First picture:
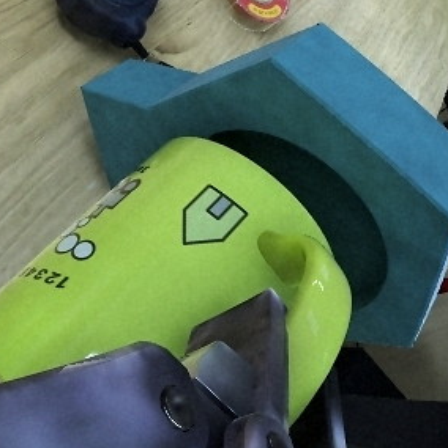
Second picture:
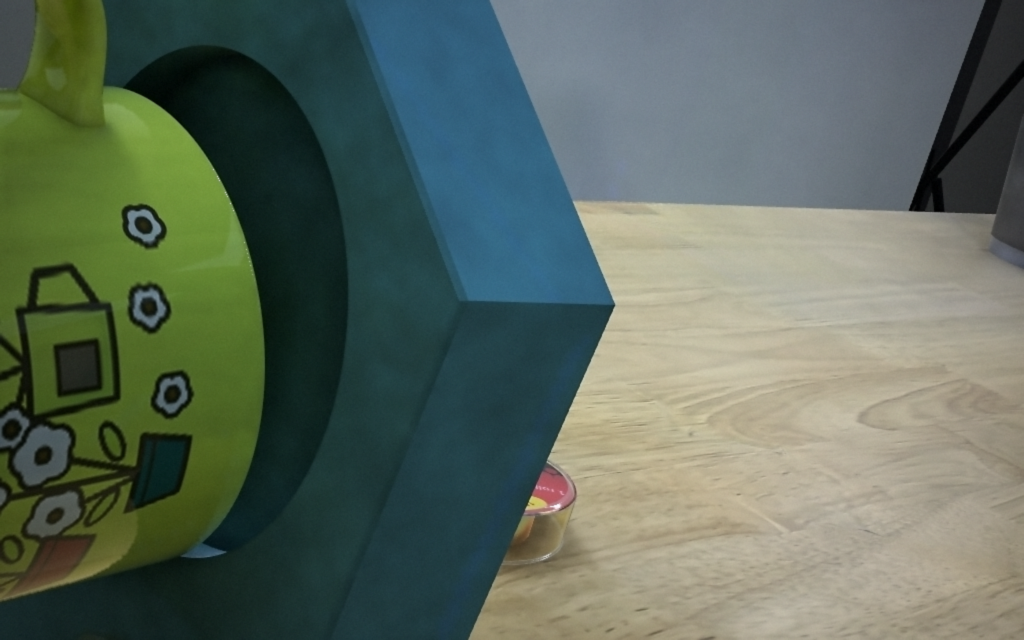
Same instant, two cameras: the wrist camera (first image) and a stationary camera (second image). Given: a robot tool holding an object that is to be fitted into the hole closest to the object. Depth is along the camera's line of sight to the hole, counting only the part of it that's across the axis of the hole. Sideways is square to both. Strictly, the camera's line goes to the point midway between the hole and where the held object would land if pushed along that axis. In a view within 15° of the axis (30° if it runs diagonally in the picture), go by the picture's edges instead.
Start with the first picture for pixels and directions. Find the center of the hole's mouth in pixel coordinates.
[277, 232]

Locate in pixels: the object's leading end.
[241, 225]

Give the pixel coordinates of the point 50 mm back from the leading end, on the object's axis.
[151, 321]

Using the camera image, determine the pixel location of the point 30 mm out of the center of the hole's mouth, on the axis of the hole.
[230, 286]

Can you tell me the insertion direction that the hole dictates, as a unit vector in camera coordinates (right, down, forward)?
[0.59, -0.52, 0.63]

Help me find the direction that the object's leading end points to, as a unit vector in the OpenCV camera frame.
[0.62, -0.59, 0.52]

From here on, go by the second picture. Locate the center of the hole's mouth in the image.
[186, 301]

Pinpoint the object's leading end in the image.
[121, 325]

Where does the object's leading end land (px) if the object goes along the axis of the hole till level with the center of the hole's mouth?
[148, 325]

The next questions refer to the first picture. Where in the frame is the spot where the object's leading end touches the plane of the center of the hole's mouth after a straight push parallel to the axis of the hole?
[250, 216]

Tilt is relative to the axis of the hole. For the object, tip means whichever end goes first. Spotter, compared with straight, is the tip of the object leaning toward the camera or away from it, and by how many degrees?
Toward the camera, 7.6°

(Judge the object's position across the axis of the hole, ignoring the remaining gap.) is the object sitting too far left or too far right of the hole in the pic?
too far left

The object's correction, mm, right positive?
11.8 mm
